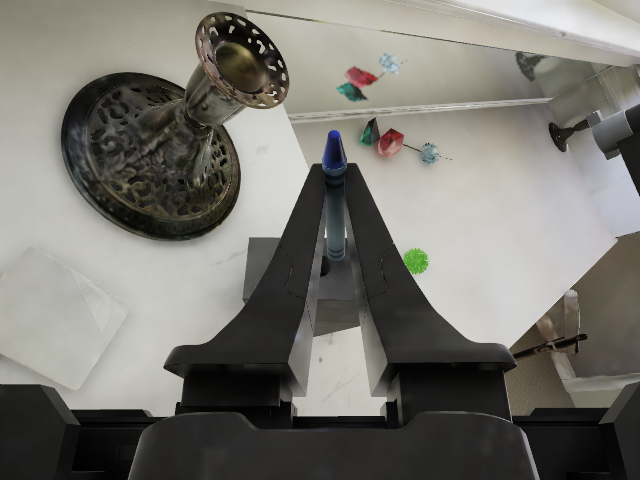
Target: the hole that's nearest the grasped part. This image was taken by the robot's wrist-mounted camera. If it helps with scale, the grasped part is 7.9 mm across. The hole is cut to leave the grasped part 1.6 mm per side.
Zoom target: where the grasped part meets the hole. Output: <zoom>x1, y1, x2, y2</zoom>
<zoom>260, 200, 370, 310</zoom>
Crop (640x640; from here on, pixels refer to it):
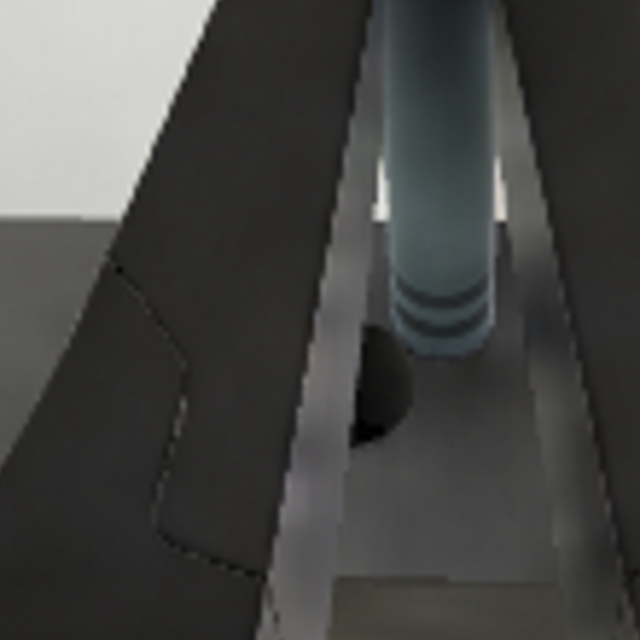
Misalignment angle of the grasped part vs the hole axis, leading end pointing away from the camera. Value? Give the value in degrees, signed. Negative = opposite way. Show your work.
If it were straight, the grasped part would be seen about 25° from end-on
It's seen about 25° from end-on
Its tail end leans 25 - 25 = 0°
Answer: 0
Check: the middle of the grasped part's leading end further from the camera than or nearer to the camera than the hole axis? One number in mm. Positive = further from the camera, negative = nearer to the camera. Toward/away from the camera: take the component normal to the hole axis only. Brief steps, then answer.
Leading end at (443, 323), hole at (346, 382)
Gap along the axis ≈ 5.2 mm
Pushed straight in, it lands at (444, 350)
Its miss has a component of 25.0 px further from the camera
Scale that way ≈ 11.44 px/mm
Offset = 25.0 / 11.44 = 2.2 mm
Answer: 2.2
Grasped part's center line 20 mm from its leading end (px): (441, 205)
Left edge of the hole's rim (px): (277, 387)
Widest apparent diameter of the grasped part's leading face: 94 px
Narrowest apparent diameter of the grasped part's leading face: 85 px
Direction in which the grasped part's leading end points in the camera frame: [0.04, 0.45, 0.89]
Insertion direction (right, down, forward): [0.04, 0.45, 0.89]
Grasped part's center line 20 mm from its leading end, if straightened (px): (440, 206)
